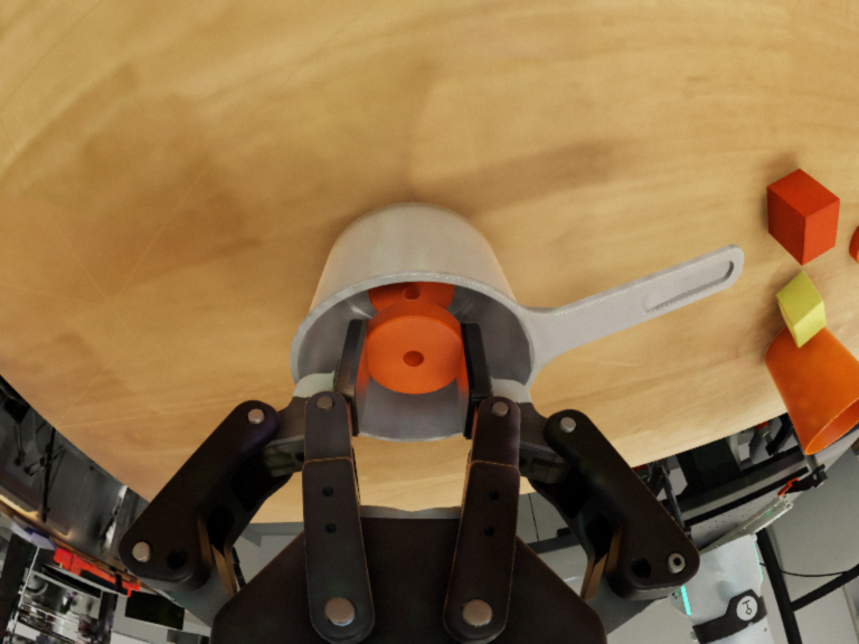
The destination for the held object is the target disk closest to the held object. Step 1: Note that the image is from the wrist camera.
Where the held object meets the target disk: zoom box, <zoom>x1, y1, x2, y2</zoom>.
<zoom>300, 230, 500, 430</zoom>
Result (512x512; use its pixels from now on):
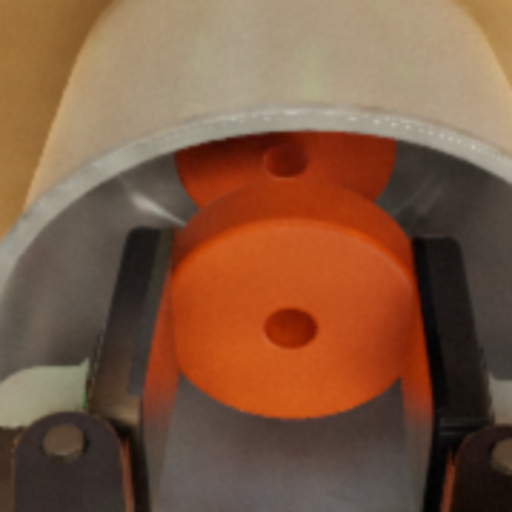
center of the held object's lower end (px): [292, 283]
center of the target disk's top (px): [285, 159]
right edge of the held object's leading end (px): [419, 280]
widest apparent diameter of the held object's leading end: 254 px
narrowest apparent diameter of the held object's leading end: 197 px
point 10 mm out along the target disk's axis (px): [287, 198]
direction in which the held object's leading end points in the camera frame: [-0.01, -0.59, 0.81]
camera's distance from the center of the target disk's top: 17.5 cm
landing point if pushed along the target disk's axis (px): [286, 160]
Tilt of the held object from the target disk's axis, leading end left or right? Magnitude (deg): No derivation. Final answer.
right, 3°
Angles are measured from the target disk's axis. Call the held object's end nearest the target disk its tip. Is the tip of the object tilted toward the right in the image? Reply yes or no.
yes
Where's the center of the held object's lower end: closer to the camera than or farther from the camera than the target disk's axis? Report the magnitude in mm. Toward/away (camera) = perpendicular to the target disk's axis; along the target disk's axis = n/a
farther, 0.2 mm
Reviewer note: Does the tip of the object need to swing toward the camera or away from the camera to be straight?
The tip needs to swing 6° toward the camera.
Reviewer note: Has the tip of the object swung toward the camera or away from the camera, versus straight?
The tip has swung 6° away from the camera.
